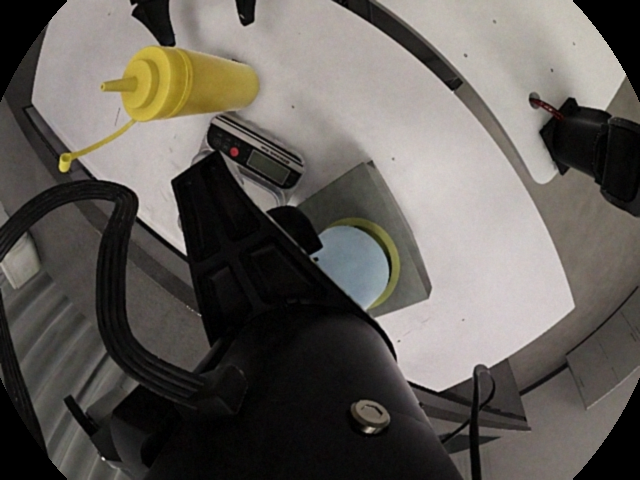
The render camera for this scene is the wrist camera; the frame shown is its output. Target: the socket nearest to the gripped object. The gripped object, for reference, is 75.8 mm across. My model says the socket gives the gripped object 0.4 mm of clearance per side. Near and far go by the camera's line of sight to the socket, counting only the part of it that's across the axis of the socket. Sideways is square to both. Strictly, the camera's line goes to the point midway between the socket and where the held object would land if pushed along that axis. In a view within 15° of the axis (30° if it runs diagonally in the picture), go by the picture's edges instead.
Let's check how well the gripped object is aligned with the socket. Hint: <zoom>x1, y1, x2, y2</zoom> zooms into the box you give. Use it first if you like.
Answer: <zoom>280, 160, 450, 330</zoom>
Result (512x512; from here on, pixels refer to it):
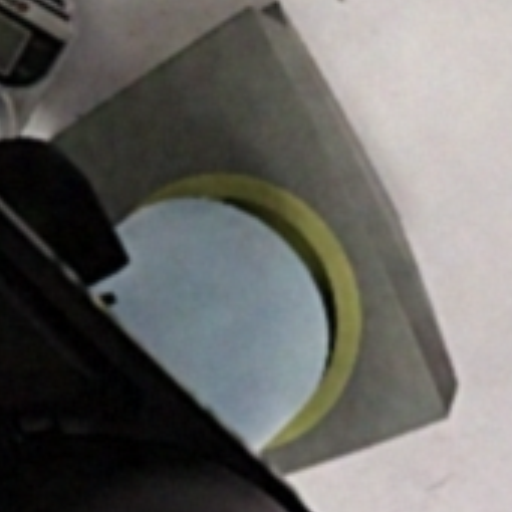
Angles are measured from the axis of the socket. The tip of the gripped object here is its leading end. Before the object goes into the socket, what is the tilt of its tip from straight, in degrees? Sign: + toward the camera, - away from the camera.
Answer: +9°
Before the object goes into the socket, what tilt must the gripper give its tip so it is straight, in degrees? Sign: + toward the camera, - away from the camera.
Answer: -9°
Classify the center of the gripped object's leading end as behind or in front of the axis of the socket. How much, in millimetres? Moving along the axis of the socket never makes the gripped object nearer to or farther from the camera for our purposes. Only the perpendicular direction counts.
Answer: in front, 3.6 mm
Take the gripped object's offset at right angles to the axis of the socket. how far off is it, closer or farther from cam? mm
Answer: closer, 3.6 mm
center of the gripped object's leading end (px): [203, 322]
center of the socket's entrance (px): [218, 317]
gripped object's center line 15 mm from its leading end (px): [178, 345]
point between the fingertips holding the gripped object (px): [94, 422]
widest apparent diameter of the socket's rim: 238 px
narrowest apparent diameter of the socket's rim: 219 px
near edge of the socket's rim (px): [325, 268]
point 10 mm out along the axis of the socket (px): [205, 323]
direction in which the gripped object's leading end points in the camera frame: [0.54, -0.32, 0.78]
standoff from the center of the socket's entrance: 17.8 mm
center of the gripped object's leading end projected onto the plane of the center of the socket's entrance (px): [227, 312]
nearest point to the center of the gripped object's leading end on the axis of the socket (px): [194, 328]
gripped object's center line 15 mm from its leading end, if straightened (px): [180, 332]
